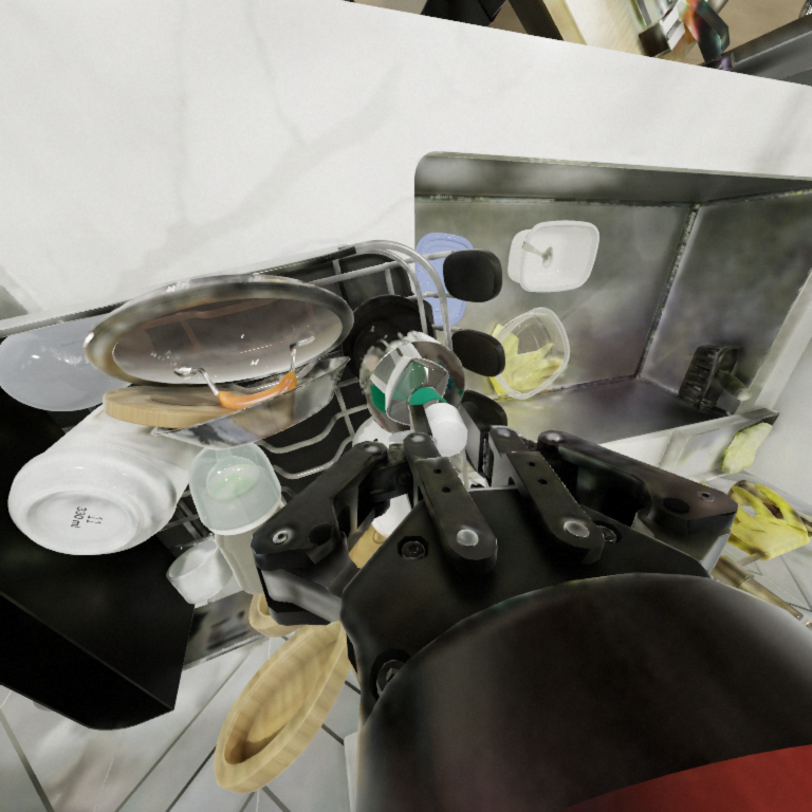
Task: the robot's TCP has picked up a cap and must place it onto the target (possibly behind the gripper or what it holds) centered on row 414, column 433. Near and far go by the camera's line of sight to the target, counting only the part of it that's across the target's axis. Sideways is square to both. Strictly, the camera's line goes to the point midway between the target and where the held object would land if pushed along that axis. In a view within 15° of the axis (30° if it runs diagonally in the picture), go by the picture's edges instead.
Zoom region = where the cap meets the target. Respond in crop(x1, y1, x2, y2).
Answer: crop(380, 370, 490, 480)
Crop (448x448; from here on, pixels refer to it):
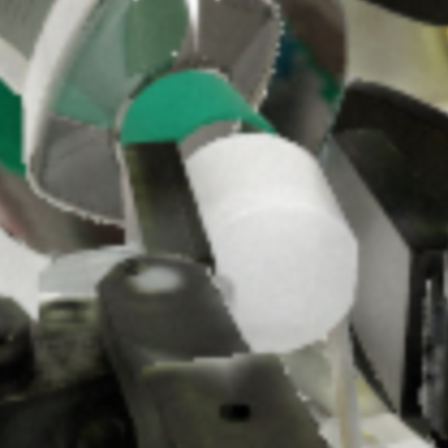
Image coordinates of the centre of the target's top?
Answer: (221, 179)
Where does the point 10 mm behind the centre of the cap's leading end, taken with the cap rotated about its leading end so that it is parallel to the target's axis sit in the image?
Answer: (273, 245)
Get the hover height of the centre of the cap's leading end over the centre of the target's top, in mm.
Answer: 6.5 mm
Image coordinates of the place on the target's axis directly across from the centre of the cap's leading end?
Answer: (238, 201)
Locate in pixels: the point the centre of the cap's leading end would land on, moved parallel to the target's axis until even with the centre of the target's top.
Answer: (226, 186)
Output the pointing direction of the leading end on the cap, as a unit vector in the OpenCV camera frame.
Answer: [-0.10, -0.47, 0.88]
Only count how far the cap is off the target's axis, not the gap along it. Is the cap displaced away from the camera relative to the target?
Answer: Yes
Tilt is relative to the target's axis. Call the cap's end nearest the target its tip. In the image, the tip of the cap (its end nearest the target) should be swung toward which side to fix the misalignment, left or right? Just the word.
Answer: left
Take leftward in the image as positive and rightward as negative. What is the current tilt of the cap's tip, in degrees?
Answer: -9°
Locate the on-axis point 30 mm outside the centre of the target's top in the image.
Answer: (312, 293)
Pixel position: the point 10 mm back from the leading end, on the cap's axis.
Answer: (259, 248)
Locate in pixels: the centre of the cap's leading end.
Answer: (244, 209)
